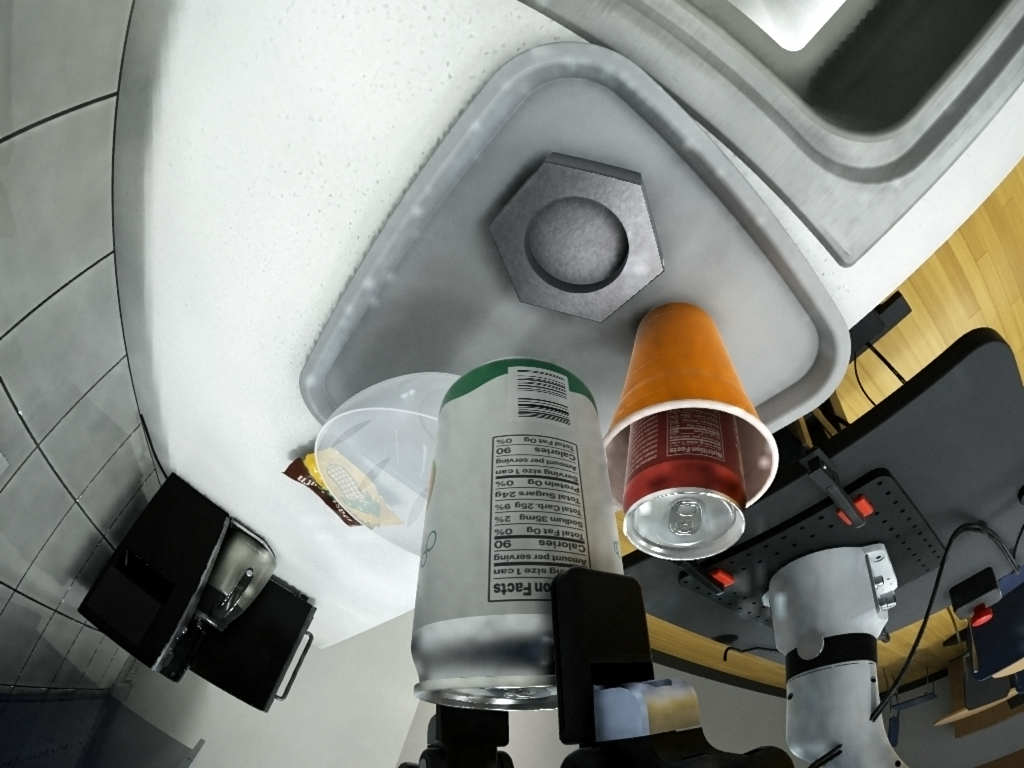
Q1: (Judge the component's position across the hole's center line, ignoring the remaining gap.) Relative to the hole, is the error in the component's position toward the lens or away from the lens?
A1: Away from the lens
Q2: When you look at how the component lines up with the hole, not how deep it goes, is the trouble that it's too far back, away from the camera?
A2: Yes
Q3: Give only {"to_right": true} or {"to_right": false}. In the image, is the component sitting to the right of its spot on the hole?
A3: {"to_right": false}
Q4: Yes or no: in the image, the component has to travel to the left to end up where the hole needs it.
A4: No
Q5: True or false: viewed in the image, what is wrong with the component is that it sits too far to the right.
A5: False
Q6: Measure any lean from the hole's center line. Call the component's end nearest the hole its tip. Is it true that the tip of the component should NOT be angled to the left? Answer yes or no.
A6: yes
